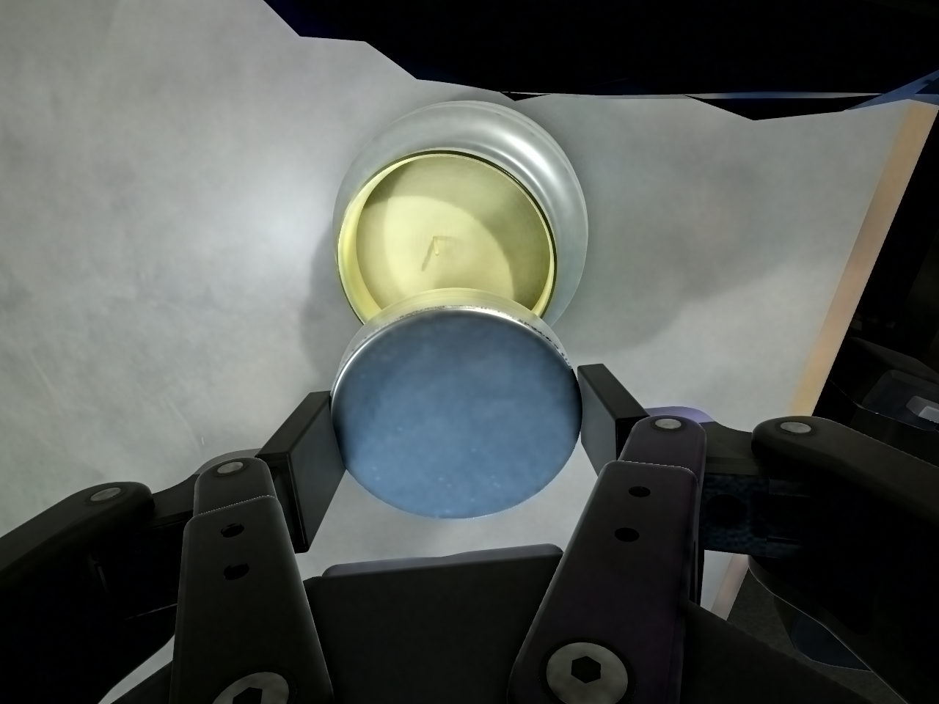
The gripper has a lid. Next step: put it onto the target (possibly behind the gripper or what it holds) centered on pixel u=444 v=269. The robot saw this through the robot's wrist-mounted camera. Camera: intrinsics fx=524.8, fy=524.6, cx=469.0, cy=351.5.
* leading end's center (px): [455, 399]
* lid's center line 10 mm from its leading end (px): [456, 419]
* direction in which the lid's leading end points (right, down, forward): [-0.04, -0.44, 0.90]
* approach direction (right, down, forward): [0.12, -0.42, 0.90]
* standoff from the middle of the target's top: 11 mm
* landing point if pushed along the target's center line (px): [461, 379]
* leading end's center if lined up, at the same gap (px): [437, 281]
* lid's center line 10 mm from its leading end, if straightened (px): [450, 418]
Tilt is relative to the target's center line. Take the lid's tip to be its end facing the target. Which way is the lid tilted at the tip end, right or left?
Left
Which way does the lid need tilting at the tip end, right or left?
Right
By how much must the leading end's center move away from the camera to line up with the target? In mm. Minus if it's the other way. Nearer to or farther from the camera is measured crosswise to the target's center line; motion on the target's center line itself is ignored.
-29
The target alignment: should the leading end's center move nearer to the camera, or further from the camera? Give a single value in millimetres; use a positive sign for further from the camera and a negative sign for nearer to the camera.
-29
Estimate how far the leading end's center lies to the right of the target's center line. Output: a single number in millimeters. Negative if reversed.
+15
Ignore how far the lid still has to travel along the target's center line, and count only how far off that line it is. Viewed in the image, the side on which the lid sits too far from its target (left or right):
Right
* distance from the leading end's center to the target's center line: 33 mm
